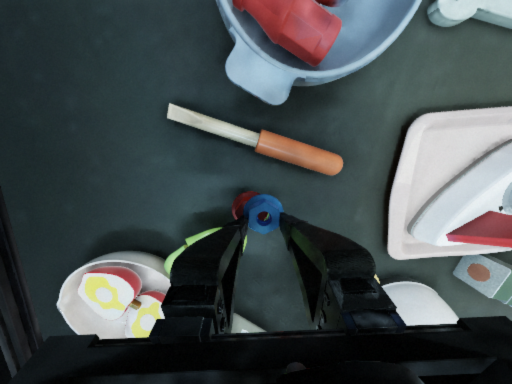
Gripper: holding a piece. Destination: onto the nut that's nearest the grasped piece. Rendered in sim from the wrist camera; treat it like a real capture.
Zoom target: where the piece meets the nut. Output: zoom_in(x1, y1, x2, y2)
zoom_in(230, 160, 340, 270)
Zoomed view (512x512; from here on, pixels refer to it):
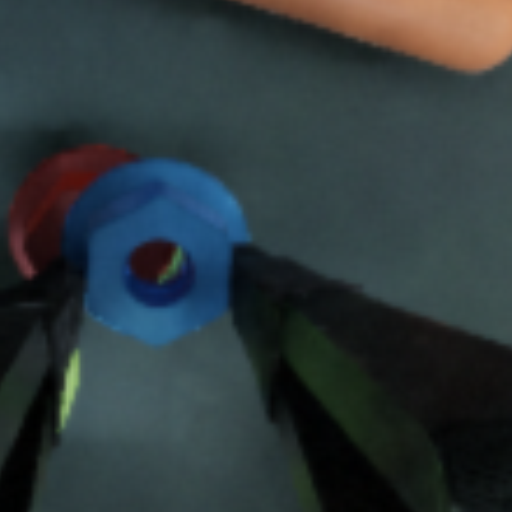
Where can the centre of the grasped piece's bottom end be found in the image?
(154, 247)
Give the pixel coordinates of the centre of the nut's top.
(95, 252)
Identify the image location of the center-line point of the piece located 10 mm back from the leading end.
(157, 267)
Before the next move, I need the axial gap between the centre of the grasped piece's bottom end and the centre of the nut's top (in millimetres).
1.4
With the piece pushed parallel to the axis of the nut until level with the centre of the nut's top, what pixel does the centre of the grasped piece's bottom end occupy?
(154, 244)
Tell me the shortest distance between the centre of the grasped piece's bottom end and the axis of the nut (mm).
10.9
